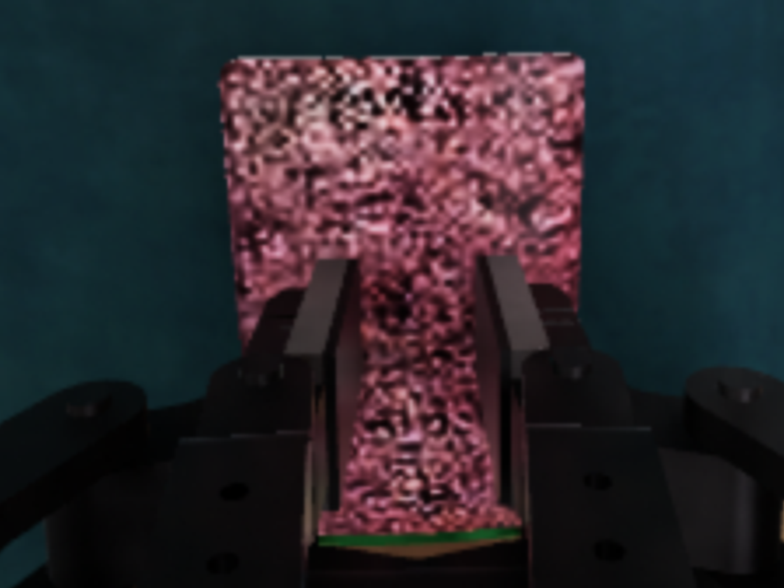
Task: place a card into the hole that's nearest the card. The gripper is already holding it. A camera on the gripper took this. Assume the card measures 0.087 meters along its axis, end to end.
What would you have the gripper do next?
Swing the card's back end 4° away from the camera, pivoting on its leading end. Then slide it straight in.
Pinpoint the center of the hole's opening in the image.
[411, 535]
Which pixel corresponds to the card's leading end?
[414, 529]
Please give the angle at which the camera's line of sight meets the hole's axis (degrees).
53°
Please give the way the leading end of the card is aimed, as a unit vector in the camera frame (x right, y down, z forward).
[0.01, 0.96, 0.27]
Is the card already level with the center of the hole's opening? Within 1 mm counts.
Yes
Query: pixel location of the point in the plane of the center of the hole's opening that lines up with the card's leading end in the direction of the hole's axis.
[414, 532]
